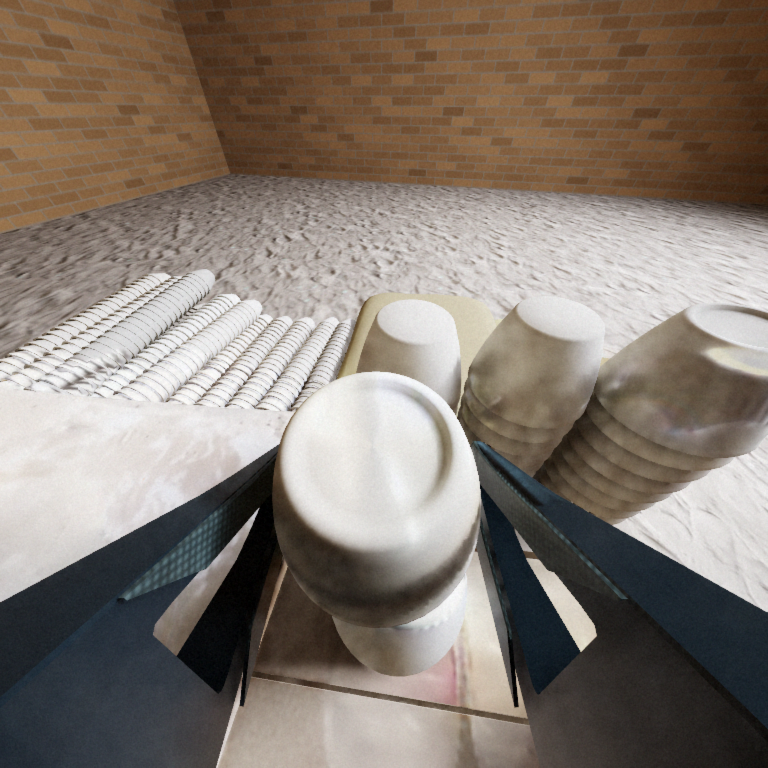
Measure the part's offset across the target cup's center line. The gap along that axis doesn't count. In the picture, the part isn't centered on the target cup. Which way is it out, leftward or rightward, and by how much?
Leftward, 9 mm

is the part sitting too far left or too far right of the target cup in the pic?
too far left

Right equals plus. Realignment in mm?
9 mm

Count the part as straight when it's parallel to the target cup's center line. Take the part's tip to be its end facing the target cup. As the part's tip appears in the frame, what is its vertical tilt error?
Tip tilted up

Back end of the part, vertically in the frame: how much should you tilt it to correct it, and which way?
6.5°, up

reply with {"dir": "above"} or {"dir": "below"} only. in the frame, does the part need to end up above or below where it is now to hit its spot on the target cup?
{"dir": "below"}
